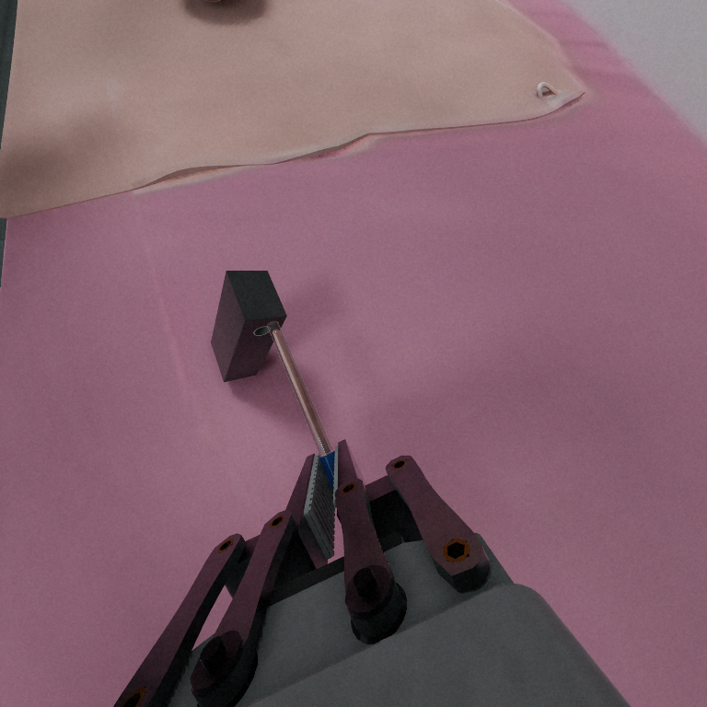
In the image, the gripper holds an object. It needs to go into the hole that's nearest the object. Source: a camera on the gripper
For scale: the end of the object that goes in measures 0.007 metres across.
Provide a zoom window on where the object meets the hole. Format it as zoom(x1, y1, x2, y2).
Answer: zoom(230, 270, 330, 370)
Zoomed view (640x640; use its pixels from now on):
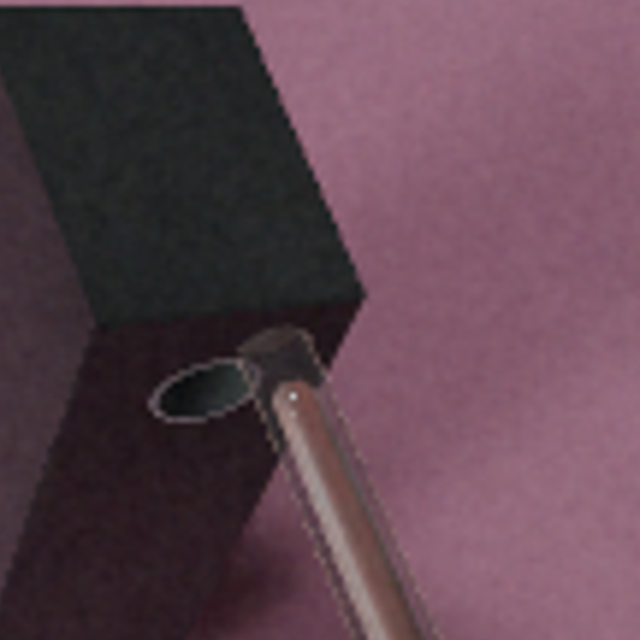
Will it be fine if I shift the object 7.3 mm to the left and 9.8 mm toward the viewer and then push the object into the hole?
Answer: No. That move goes the wrong way. Tilt the object's tail end 7° toward the viewer, pivoting on its leading end. Shift the object 7.3 mm to the left and 9.8 mm away from the viewer. Then guide it straight in.
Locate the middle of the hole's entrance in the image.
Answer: [207, 391]
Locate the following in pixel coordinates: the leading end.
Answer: [270, 340]
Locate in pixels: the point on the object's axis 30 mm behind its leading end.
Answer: [390, 624]
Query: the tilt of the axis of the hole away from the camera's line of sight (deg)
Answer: 62°
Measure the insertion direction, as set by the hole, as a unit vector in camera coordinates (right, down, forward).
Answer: [-0.42, -0.86, 0.29]
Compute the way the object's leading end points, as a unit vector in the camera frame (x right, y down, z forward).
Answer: [-0.42, -0.89, 0.18]
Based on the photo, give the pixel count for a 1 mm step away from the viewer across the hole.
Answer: 4.8
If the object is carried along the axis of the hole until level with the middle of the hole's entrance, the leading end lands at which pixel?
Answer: [262, 320]
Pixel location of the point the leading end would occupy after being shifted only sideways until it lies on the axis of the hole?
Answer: [215, 410]
